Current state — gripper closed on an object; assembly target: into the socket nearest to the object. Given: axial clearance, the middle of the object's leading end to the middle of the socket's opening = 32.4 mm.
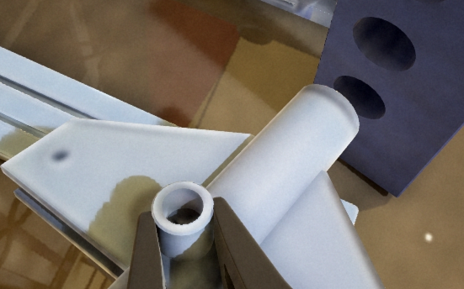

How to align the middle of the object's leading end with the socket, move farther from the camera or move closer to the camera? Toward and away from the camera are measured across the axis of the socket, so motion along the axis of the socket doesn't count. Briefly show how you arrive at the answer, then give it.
Leading end at [328, 112], socket at [383, 44]
Gap along the axis ≈ 32.4 mm
Pushed straight in, it lands at [381, 47]
Its miss has a component of 3.5 px farther from the camera
Scale that way ≈ 1.77 px/mm
Offset = 3.5 / 1.77 = 2.0 mm
Answer: Closer
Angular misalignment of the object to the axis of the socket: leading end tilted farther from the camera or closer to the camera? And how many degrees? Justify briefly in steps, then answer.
If it were straight, the object would be seen about 62° from end-on
It's seen about 51° from end-on
Its back end leans 62 - 51 = 11° closer to the camera, so its leading end points farther from the camera
Answer: 11° farther
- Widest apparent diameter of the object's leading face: 71 px
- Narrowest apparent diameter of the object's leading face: 44 px
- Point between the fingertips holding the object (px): [182, 218]
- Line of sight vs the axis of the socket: 54°
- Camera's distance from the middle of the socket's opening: 19.5 cm
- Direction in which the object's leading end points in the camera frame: [0.62, -0.59, 0.52]
